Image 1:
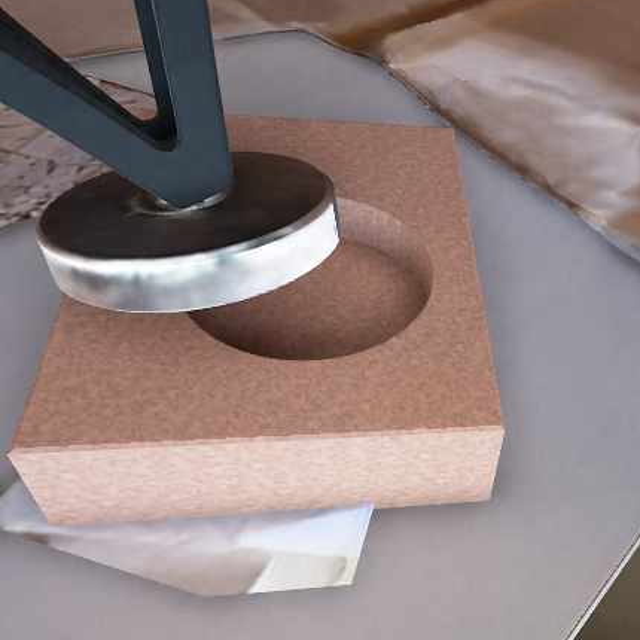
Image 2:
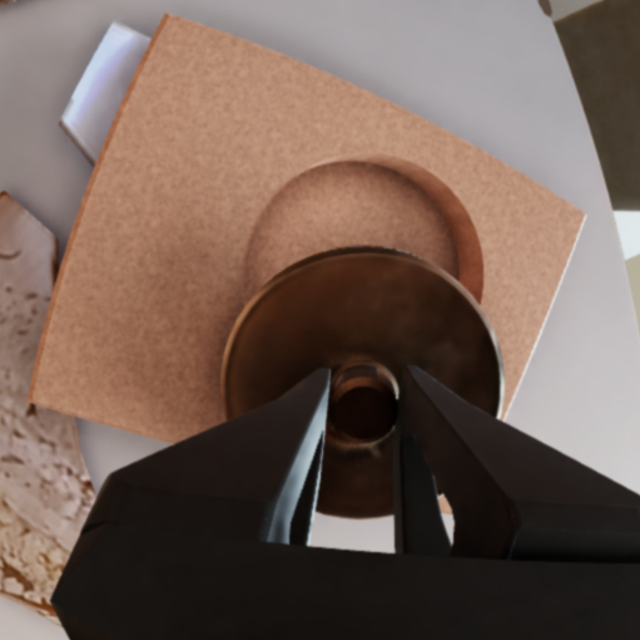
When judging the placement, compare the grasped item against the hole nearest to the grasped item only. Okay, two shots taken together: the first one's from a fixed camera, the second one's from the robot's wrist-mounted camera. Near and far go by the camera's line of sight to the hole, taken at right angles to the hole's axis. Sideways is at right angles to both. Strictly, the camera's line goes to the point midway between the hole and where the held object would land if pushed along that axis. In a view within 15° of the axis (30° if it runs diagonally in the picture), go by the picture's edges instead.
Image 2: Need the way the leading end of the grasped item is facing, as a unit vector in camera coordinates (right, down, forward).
[-0.05, -0.35, 0.93]

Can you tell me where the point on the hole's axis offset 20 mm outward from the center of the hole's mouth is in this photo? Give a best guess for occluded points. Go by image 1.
(306, 213)

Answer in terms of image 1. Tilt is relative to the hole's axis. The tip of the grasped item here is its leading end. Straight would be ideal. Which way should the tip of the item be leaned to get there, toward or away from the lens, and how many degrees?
Away from the lens, 15°

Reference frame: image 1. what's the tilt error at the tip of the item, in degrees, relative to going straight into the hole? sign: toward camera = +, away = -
+15°

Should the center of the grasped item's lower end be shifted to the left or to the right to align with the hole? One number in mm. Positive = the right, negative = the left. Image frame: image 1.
+25

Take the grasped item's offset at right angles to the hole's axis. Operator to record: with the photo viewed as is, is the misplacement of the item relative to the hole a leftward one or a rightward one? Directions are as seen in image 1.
Leftward

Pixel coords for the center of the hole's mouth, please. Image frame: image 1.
(310, 269)

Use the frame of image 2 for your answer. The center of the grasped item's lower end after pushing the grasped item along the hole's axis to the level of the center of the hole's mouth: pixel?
(351, 369)

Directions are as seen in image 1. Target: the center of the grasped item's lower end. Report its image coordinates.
(206, 246)

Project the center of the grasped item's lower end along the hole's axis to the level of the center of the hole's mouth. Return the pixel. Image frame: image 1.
(213, 278)

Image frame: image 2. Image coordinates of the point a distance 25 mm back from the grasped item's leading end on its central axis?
(363, 409)

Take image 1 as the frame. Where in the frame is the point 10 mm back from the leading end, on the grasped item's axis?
(196, 211)

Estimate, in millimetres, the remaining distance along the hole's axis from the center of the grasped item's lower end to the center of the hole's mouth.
11 mm

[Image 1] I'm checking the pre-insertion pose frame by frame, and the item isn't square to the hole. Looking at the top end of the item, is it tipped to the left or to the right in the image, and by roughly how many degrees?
To the left, about 5°

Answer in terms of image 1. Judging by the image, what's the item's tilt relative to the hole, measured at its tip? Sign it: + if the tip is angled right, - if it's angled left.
5°

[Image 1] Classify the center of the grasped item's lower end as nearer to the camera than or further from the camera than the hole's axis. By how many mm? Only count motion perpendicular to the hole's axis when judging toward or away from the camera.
0 mm

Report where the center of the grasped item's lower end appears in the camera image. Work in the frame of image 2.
(362, 378)

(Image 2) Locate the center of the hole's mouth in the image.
(370, 279)

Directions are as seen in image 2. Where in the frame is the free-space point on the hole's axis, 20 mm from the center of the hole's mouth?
(395, 285)
